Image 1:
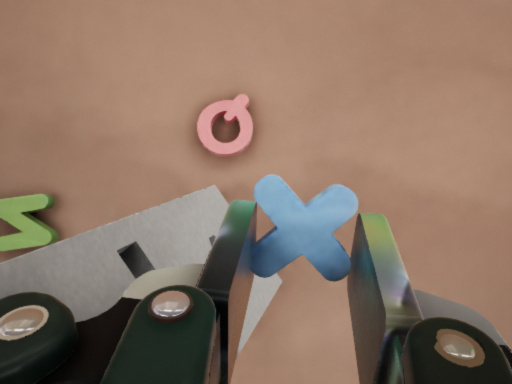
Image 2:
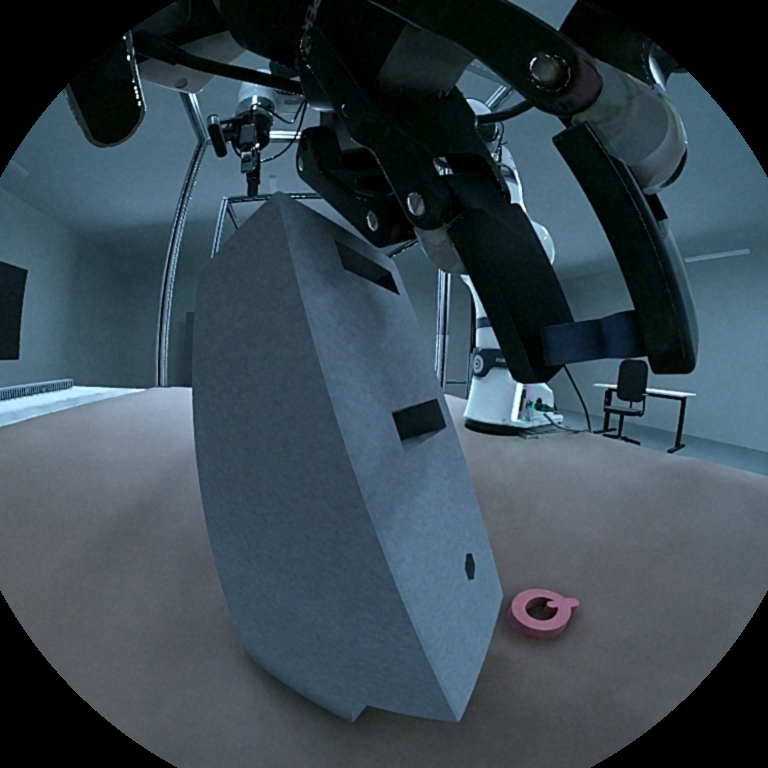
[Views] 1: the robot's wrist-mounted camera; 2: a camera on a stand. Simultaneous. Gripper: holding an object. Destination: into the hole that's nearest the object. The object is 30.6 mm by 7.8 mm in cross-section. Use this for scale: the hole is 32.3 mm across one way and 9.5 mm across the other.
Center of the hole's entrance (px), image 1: (156, 289)
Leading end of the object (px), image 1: (253, 267)
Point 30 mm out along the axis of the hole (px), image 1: (230, 238)
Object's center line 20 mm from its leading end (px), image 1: (314, 215)
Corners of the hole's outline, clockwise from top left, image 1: (116, 250), (136, 241), (194, 326), (179, 343)
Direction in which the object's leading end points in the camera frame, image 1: [-0.74, 0.66, 0.13]
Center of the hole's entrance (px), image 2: (424, 420)
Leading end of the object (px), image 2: (542, 347)
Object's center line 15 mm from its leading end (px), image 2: (607, 337)
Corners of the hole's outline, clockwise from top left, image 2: (391, 411), (437, 398), (446, 427), (404, 453)
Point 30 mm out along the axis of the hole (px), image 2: (534, 383)
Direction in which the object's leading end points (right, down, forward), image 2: [-0.92, 0.13, 0.37]
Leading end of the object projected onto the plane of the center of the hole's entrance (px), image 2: (402, 399)
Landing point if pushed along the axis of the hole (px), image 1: (161, 325)
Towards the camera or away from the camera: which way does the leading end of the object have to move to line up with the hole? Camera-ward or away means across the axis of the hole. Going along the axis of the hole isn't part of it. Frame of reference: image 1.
Away
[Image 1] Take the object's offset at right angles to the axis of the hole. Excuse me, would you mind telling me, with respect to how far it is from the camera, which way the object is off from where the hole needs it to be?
Too near the camera
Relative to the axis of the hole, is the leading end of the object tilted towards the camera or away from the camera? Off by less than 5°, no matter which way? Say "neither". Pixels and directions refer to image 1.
Towards
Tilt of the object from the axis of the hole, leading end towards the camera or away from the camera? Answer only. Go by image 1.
Towards
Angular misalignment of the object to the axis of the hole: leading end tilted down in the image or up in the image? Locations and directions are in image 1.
Down
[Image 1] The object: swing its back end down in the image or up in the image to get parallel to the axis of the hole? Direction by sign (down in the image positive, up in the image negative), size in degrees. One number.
+7.0
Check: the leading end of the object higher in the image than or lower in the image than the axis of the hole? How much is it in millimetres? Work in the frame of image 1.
9 mm lower
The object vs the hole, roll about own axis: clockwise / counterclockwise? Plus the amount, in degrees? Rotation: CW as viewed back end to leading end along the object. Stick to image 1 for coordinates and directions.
4.1° counterclockwise
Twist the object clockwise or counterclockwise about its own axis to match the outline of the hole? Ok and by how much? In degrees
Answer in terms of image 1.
4.1° clockwise
